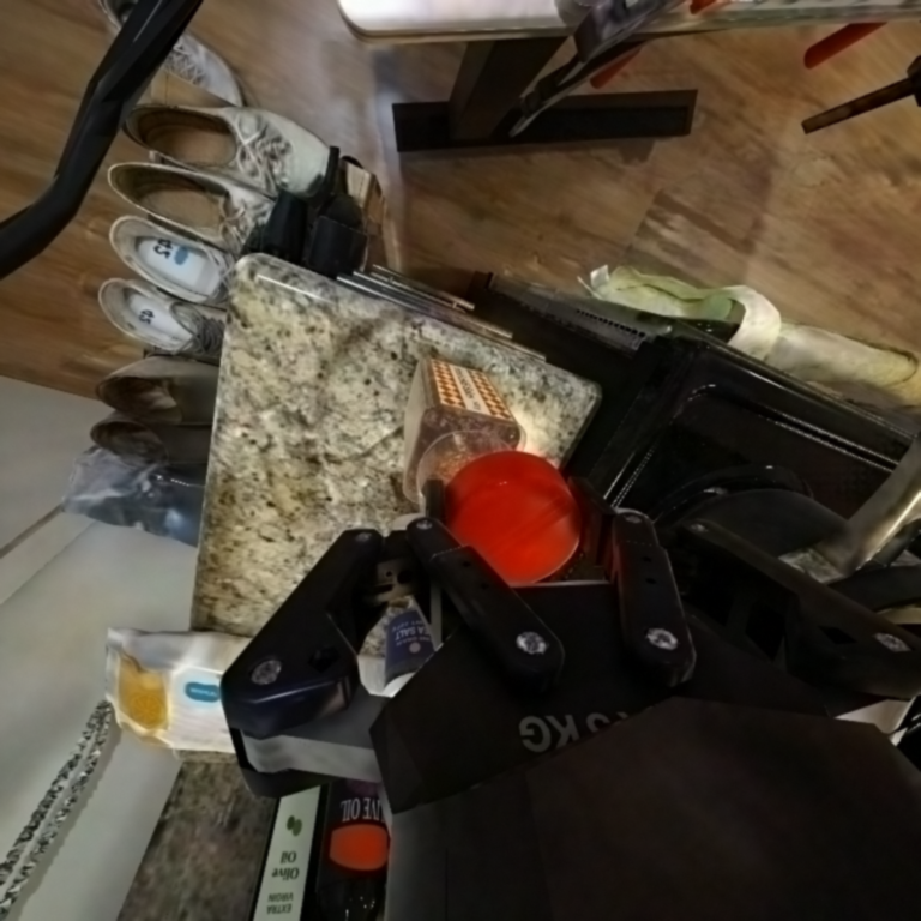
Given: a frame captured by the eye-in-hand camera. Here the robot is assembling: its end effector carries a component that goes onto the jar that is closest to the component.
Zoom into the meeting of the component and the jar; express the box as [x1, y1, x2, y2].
[330, 330, 630, 630]
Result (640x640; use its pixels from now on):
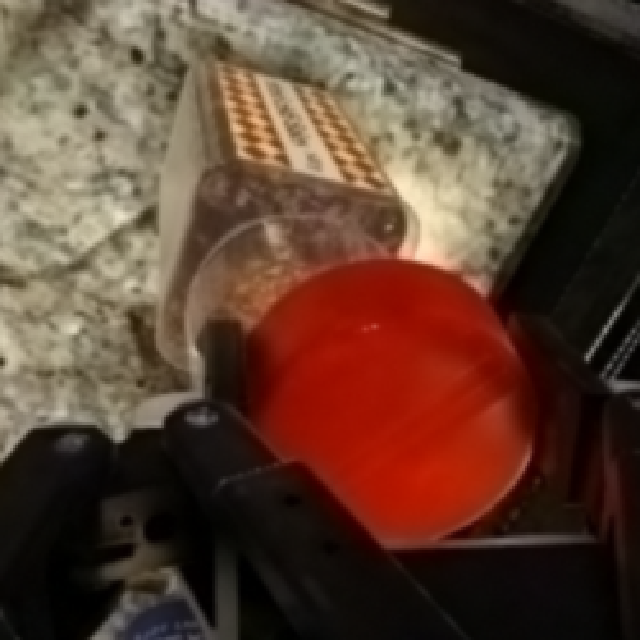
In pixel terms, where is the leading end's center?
[372, 379]
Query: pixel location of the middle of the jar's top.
[308, 365]
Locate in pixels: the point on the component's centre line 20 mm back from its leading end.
[391, 440]
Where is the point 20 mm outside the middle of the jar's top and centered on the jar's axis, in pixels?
[325, 423]
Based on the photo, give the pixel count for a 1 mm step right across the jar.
4.6
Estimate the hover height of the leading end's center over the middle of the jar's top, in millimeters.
8 mm
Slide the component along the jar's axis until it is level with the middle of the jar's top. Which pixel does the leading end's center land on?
[363, 357]
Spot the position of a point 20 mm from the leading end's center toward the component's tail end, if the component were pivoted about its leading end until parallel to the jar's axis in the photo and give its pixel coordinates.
[397, 441]
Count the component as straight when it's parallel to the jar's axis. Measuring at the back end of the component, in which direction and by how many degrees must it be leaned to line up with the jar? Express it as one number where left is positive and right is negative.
-3°
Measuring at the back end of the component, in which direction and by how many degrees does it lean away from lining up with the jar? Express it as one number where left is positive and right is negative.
+3°
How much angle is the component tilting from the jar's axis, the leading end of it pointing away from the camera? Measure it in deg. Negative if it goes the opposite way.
2
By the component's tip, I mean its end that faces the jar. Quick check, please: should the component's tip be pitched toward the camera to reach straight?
Yes
